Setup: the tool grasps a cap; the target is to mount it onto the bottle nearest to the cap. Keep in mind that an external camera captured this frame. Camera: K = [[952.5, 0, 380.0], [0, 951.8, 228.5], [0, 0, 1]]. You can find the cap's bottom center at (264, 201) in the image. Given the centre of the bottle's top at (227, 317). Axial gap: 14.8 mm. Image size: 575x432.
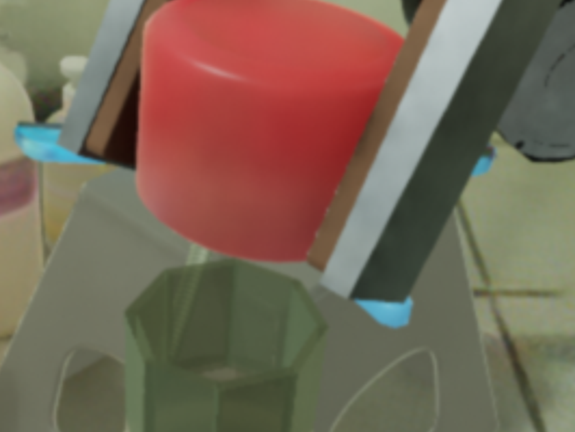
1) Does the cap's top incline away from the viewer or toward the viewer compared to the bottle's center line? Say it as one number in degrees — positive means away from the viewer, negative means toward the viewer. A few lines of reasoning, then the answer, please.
If it were straight, the cap would be seen about 56° from end-on
It's seen about 60° from end-on
Its top leans 60 - 56 = 4° away from the viewer, so its bottom points toward the viewer
Answer: +4
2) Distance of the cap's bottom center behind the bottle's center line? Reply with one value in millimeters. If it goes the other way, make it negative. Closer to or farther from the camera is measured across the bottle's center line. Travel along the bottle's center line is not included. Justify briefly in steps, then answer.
Bottom at (264, 201), bottle at (227, 317)
Gap along the axis ≈ 14.8 mm
Pushed straight on, it lands at (254, 293)
Its miss has a component of 26.6 px away from the viewer
Scale that way ≈ 4.87 px/mm
Offset = 26.6 / 4.87 = 5.5 mm
Answer: +5.5
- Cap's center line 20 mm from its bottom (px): (283, 52)
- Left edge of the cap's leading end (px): (140, 187)
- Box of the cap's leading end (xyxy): [139, 146, 383, 269]
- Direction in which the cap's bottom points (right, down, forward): [-0.17, 0.85, 0.50]
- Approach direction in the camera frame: [-0.15, 0.81, 0.56]
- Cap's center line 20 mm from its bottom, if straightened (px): (279, 56)
